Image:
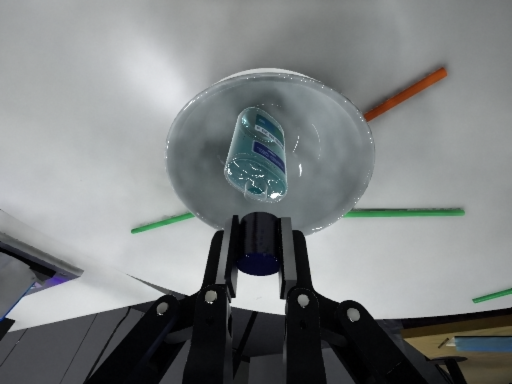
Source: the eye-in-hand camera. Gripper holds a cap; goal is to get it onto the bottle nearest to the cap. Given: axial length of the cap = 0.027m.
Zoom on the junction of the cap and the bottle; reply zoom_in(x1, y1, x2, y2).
zoom_in(170, 140, 330, 300)
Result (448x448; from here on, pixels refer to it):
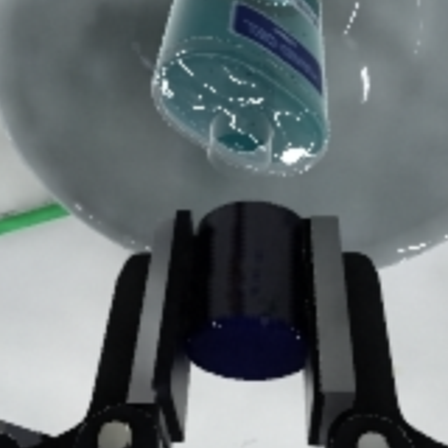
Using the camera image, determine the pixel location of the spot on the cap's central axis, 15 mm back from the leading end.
(251, 298)
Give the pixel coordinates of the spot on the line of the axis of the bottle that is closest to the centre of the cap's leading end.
(231, 232)
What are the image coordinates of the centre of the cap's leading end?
(253, 235)
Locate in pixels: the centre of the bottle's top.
(240, 130)
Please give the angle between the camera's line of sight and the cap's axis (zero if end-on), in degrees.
54°
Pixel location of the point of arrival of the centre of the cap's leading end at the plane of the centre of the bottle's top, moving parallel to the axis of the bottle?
(259, 132)
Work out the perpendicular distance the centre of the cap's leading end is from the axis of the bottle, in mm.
4.6 mm
